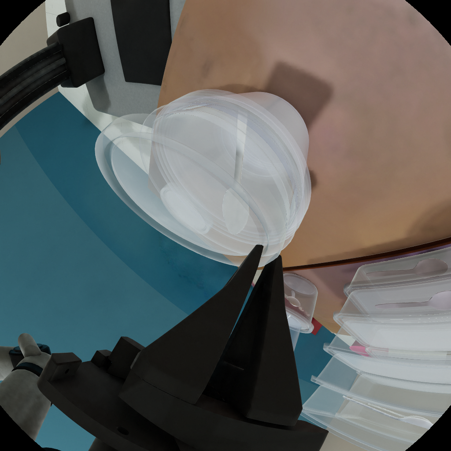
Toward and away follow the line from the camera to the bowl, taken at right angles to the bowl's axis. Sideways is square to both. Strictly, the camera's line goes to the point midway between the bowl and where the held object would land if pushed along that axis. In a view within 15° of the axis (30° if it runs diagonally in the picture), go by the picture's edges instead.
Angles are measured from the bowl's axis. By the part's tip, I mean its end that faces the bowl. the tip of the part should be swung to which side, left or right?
right
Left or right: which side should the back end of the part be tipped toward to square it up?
Left
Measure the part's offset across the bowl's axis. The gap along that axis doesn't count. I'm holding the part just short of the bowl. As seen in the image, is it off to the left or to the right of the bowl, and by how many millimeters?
To the left, 5.3 mm
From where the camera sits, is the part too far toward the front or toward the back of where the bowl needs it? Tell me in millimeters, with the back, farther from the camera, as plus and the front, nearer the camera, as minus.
-2.1 mm
